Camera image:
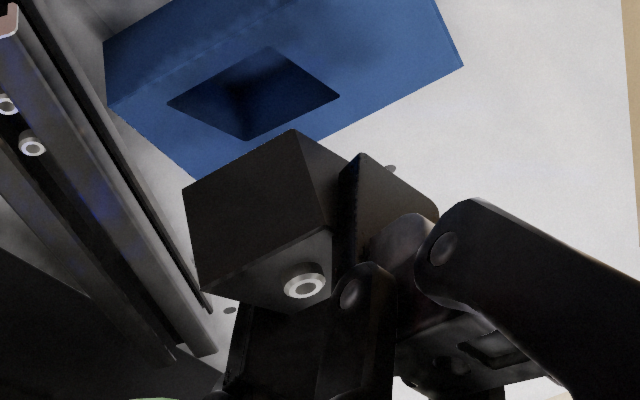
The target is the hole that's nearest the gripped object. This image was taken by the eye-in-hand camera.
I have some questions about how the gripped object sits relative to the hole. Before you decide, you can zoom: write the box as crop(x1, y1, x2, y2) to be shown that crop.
crop(70, 0, 420, 350)
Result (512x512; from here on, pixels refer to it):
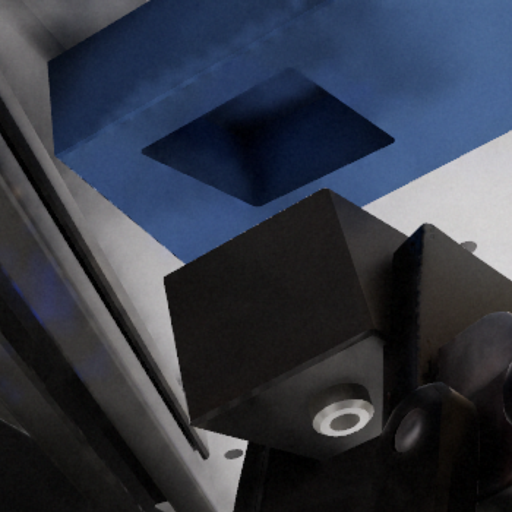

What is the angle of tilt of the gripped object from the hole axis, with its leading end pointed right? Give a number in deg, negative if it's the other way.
-2

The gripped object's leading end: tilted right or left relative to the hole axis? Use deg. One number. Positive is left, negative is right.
2

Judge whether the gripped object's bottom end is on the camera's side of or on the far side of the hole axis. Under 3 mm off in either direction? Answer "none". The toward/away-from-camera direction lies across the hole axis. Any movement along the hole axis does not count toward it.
none

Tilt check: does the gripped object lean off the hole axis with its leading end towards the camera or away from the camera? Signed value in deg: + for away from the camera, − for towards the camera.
1

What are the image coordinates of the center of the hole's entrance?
(272, 146)

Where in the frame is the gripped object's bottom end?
(302, 262)

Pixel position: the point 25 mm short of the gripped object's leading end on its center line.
(345, 407)

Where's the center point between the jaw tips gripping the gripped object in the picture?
(396, 343)

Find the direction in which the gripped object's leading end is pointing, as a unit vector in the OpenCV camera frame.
[-0.26, -0.76, 0.60]

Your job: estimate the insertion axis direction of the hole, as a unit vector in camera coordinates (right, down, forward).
[-0.23, -0.78, 0.58]

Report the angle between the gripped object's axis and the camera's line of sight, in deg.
51°

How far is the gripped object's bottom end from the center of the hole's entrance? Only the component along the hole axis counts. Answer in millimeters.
24.6 mm

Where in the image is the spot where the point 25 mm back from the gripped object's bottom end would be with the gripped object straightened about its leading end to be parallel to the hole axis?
(339, 410)

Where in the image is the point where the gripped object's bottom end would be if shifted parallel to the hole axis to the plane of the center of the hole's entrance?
(272, 142)

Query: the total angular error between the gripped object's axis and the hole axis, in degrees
2°

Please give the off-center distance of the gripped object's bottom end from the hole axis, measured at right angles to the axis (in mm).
0.8 mm
